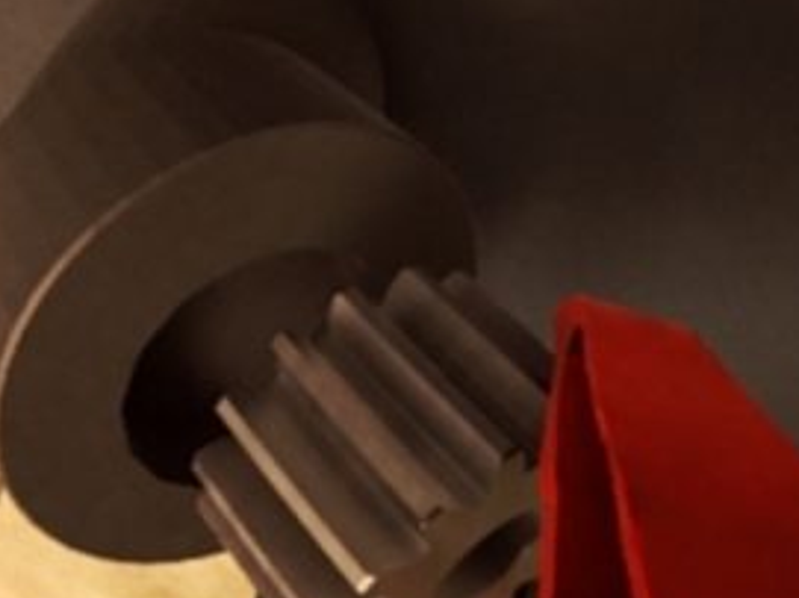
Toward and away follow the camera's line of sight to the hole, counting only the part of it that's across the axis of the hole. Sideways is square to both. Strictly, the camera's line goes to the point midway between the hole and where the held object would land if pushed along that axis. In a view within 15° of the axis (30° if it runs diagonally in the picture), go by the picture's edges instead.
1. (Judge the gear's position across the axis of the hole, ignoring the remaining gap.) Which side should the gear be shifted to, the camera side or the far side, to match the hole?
The far side, 11.4 mm.

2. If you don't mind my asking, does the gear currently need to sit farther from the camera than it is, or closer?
farther

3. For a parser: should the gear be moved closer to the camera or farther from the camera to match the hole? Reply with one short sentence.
It should be moved farther from the camera.

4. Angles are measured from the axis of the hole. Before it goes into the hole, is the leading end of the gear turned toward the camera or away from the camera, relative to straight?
toward

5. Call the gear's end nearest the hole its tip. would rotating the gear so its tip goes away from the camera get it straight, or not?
yes
